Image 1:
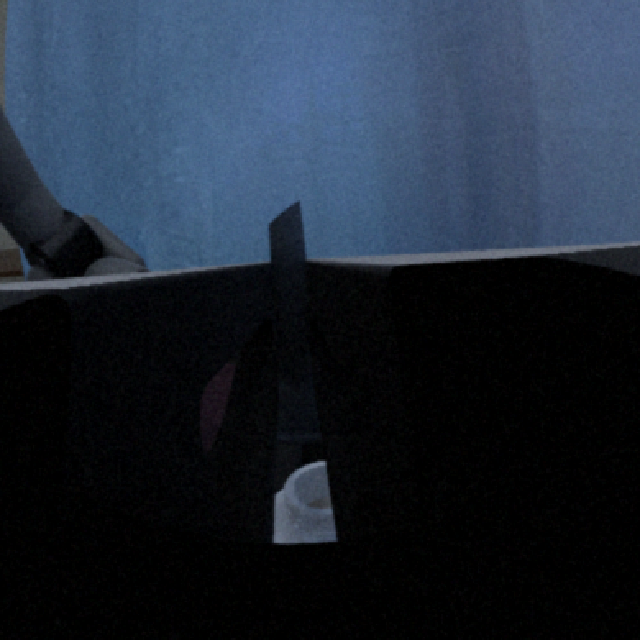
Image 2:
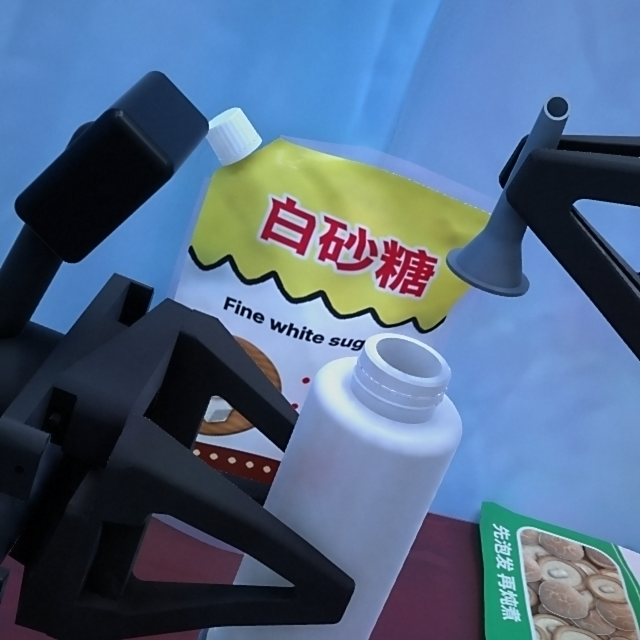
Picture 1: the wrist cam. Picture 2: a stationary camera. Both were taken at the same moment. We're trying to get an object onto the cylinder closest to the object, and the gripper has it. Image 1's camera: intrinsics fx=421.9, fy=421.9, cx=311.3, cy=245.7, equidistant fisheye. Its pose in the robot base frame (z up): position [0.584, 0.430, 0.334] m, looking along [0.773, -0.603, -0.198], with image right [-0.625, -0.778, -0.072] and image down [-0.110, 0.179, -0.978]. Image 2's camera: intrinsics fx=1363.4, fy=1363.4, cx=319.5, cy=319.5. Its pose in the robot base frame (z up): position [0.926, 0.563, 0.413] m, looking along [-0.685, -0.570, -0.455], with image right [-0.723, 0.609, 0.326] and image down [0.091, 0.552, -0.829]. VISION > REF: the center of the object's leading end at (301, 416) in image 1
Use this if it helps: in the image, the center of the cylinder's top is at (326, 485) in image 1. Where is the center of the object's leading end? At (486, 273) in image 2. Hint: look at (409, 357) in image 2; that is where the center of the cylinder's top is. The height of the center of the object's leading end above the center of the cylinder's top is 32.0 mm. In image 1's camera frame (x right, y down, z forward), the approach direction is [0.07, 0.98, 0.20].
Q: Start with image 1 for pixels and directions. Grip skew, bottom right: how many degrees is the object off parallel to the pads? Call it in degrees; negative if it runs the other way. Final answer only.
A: 0.1
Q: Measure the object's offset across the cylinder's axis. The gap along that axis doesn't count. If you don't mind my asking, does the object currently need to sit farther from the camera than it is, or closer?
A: farther
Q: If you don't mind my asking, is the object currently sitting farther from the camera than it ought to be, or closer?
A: closer
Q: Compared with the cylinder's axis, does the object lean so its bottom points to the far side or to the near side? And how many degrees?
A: near side, 1.2°
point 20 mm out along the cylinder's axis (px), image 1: (321, 433)
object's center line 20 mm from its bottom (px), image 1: (294, 339)
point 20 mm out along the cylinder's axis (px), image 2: (436, 295)
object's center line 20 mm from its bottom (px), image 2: (515, 205)
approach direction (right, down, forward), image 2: [-0.33, 0.83, 0.45]
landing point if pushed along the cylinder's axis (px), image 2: (441, 374)
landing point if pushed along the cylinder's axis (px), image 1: (311, 508)
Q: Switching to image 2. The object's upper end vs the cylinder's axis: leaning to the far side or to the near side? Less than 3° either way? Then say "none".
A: none
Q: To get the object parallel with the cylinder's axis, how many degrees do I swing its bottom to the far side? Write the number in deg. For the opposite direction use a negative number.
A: 0.1
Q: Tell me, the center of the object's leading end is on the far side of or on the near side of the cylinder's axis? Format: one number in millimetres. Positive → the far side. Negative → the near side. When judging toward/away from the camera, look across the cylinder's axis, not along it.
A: -1.5
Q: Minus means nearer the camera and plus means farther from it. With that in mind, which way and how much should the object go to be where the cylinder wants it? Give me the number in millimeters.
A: +1.5 mm
